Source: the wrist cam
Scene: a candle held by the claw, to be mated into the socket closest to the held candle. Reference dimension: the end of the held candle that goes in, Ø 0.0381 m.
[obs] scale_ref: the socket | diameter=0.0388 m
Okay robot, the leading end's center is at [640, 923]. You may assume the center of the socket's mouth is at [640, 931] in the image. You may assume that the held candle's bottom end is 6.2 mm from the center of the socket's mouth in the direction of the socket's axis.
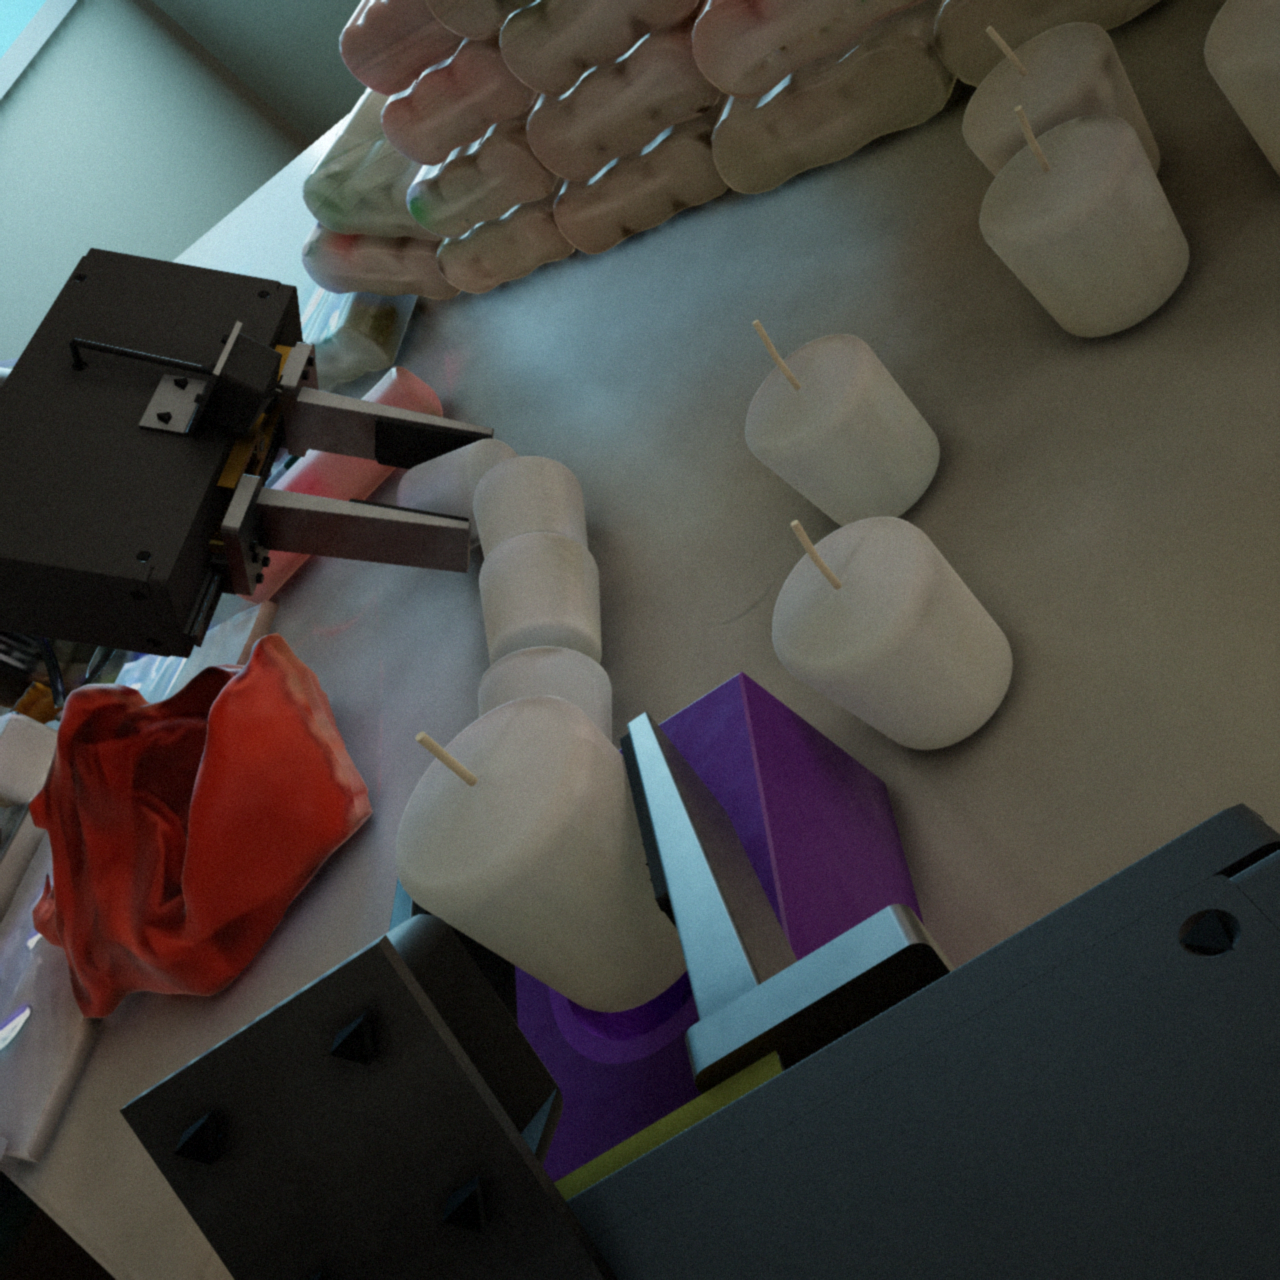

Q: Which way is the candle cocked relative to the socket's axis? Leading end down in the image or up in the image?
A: down
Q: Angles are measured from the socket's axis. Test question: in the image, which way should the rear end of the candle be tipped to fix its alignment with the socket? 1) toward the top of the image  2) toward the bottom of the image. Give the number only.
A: 2
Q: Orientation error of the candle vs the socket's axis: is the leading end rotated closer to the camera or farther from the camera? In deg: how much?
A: farther, 1 degree
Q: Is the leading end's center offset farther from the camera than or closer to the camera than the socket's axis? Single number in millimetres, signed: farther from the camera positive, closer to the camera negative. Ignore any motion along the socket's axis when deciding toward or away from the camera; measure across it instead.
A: -6.3
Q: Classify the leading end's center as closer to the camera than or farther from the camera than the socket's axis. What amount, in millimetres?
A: closer, 6.3 mm
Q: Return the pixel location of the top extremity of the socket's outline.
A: [689, 835]
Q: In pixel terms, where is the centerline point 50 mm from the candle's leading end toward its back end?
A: [449, 762]
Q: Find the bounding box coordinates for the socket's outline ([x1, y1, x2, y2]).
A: [563, 831, 724, 1040]
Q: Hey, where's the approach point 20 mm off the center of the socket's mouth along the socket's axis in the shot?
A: [562, 889]
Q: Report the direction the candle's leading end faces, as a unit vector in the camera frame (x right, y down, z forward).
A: [0.58, 0.61, 0.54]
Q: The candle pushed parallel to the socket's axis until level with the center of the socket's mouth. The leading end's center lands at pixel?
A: [664, 936]
